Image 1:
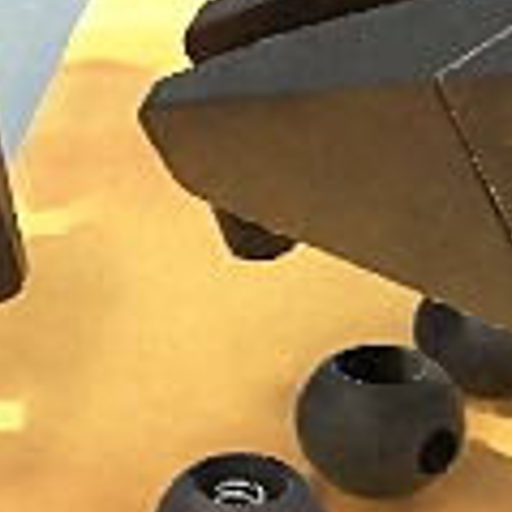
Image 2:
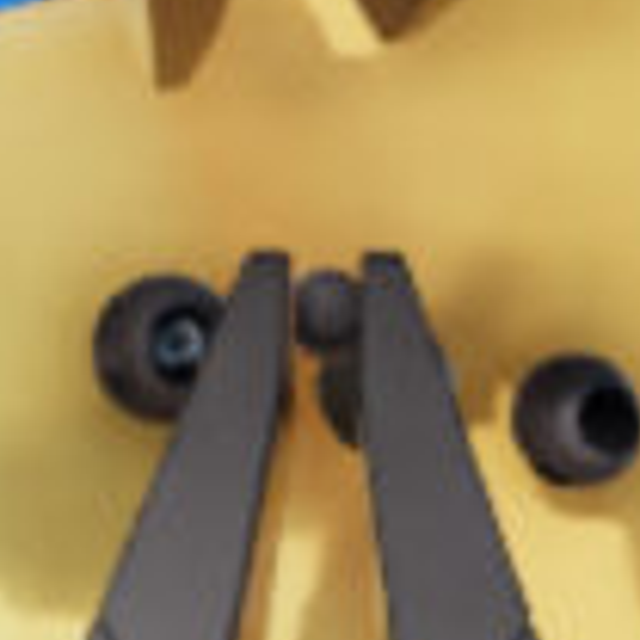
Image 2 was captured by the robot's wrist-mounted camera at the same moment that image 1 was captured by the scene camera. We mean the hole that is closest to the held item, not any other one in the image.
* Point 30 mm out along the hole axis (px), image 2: (280, 326)
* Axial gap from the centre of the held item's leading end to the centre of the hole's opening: 2.25 cm
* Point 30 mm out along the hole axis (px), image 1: (234, 193)
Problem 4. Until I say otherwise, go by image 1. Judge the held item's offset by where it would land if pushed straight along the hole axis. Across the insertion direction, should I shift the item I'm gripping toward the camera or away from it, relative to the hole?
I should shift it toward the camera.
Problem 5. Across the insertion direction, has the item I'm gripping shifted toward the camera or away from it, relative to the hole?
It has shifted away from the camera.
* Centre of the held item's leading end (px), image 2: (331, 328)
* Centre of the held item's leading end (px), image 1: (266, 236)
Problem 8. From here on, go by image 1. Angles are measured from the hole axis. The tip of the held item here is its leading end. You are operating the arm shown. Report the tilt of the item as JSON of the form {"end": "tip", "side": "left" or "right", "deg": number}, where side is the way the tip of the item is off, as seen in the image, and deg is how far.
{"end": "tip", "side": "right", "deg": 14}
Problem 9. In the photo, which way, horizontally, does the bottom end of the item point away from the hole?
Right
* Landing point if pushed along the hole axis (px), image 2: (255, 341)
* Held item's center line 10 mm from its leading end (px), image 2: (328, 310)
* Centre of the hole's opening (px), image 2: (185, 344)
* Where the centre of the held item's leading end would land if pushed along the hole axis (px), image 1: (269, 438)
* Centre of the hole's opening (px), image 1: (241, 478)
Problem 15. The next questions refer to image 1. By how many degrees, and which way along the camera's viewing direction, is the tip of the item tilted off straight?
21° away from the camera
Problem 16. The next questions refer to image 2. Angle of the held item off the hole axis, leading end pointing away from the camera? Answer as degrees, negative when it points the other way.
23
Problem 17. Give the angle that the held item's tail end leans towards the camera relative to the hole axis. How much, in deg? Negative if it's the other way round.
23
